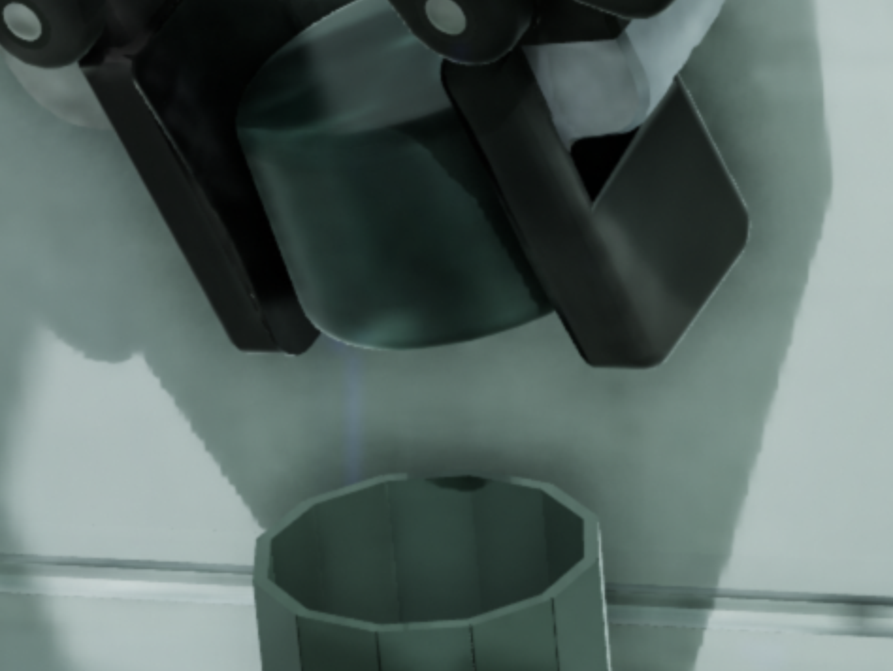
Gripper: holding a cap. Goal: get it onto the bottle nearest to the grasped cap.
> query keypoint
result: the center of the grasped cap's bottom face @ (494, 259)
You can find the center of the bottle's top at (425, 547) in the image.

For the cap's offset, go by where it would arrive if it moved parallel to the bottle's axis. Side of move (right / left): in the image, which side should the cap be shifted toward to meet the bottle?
Left
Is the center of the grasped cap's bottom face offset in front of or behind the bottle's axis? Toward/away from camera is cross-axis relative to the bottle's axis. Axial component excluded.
behind
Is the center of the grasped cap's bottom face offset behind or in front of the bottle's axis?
behind
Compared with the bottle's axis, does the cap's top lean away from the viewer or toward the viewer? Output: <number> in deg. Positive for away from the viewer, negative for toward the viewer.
-1
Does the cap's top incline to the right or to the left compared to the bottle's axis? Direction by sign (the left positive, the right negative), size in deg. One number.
+14
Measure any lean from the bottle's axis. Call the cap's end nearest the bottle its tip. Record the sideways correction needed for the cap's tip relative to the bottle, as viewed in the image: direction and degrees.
Left, 14°
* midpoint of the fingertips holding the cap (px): (501, 310)
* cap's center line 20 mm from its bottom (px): (424, 77)
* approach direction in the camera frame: [0.12, 0.90, 0.42]
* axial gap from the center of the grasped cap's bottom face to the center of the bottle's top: 21.7 mm
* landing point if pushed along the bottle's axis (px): (514, 465)
